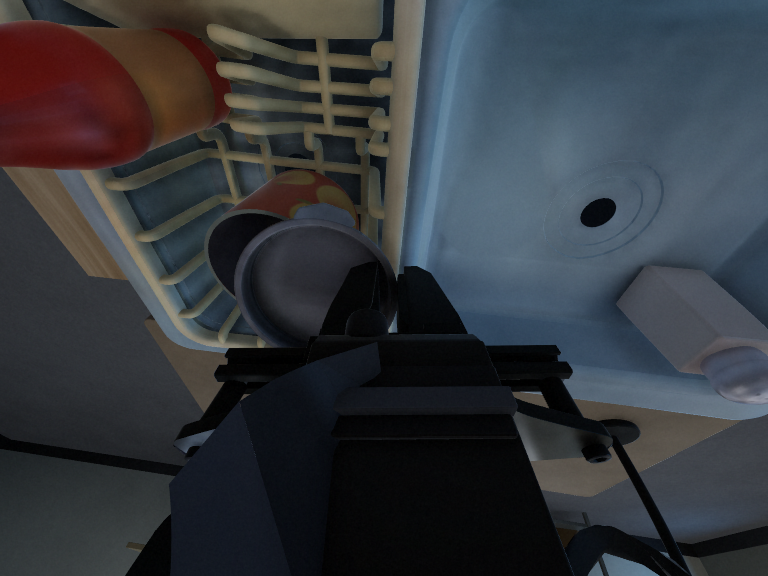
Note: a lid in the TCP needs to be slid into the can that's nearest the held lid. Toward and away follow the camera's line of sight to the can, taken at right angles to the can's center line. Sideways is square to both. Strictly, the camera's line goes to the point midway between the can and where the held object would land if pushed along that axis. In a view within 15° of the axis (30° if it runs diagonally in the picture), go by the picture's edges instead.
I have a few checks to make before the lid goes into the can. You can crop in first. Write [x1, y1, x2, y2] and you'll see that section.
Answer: [80, 0, 540, 460]
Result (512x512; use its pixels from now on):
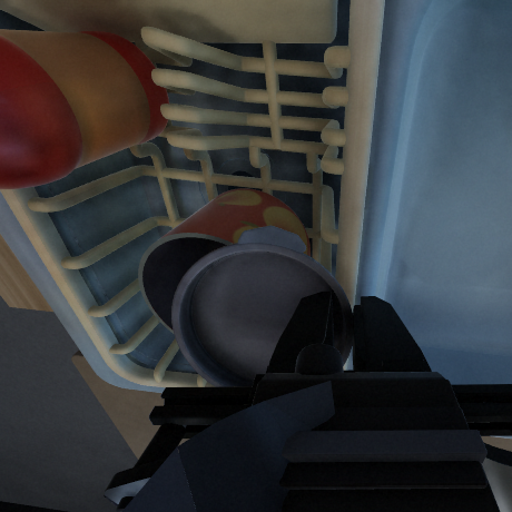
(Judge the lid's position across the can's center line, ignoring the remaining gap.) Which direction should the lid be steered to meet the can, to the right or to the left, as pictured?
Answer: It should be steered to the left.
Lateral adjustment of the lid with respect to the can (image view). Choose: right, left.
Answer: Left
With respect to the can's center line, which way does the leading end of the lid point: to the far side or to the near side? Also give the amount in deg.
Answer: far side, 15°
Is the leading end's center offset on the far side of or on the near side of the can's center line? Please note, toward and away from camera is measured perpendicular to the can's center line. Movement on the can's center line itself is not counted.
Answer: near side
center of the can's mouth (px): [215, 304]
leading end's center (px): [268, 322]
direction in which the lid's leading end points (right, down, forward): [-0.03, -0.44, 0.90]
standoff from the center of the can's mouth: 9.8 mm
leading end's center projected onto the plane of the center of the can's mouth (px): [275, 307]
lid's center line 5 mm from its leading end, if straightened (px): [264, 330]
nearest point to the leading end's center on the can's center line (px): [205, 318]
